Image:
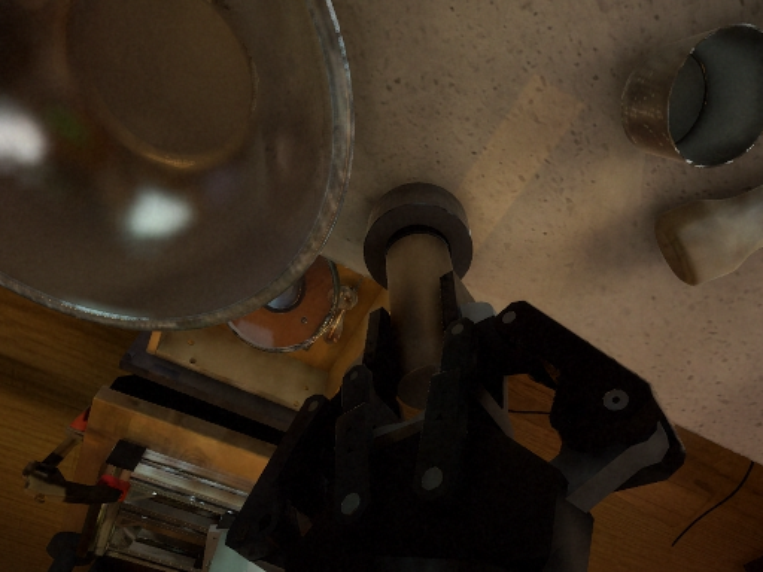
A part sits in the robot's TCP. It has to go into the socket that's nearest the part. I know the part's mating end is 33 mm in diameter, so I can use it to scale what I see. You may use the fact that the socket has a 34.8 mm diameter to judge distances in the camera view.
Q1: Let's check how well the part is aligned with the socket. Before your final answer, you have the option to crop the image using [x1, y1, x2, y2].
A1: [320, 150, 590, 420]
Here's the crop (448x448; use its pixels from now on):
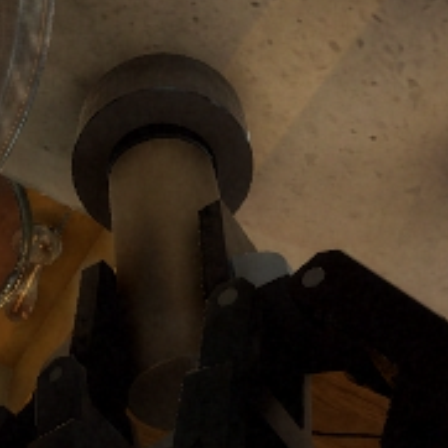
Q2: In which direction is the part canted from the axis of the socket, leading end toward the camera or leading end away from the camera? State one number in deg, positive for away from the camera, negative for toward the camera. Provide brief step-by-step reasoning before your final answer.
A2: Leading end at x=160, y=175
50 mm back along its center line: x=181, y=299
If it were straight, that would be at x=160, y=273
The difference has a component of 27.7 px away from the camera
At about 3.07 px/mm, that's 27.7 / 3.07 = 9.0 mm
Its tail end leans asin(9.0 / 50) = 10° that way, so its leading end points toward the camera
Answer: -10
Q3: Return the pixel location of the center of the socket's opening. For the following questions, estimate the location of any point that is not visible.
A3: x=161, y=172
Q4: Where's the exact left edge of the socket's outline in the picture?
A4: x=106, y=172
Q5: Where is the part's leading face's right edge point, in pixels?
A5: x=214, y=171
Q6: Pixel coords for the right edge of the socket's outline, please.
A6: x=217, y=172
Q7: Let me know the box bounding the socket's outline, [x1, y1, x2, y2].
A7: [106, 123, 217, 218]
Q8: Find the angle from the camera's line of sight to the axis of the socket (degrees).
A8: 30°
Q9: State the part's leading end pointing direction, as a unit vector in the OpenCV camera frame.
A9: [-0.05, -0.69, 0.72]
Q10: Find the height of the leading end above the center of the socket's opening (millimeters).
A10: 4.8 mm
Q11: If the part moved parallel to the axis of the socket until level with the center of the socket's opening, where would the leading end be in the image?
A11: x=160, y=168
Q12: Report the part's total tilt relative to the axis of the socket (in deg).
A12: 12°
